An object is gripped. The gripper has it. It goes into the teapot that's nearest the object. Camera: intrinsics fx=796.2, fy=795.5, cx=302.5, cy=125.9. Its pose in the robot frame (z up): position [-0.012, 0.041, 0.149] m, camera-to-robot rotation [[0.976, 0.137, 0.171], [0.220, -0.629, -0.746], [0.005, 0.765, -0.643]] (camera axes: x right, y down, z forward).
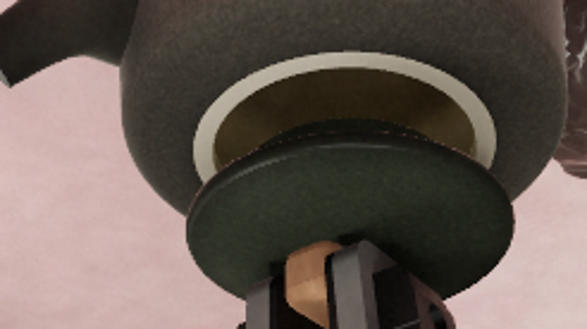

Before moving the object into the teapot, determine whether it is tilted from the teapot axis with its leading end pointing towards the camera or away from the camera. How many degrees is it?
0 degrees
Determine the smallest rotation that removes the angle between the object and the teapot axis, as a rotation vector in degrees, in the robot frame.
[0, 0, 0]
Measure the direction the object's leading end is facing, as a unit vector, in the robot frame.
[0.00, 0.00, -1.00]
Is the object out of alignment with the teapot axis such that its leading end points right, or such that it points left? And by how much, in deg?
0 degrees
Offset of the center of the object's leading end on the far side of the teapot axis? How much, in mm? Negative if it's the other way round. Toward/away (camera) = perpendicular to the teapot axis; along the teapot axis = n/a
4.0
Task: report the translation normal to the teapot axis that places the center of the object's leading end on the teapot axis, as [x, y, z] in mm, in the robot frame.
[-1.4, 3.8, 0.0]
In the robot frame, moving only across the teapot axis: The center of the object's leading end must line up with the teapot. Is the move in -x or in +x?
-x
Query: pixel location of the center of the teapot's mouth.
[343, 159]
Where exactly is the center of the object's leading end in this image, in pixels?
[346, 186]
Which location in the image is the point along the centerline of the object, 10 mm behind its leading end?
[348, 230]
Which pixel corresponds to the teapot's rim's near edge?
[339, 67]
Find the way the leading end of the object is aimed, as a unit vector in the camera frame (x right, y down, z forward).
[-0.01, -0.76, 0.64]
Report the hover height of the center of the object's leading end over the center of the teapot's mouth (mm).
3.6
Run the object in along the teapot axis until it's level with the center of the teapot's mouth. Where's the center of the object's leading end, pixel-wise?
[345, 172]
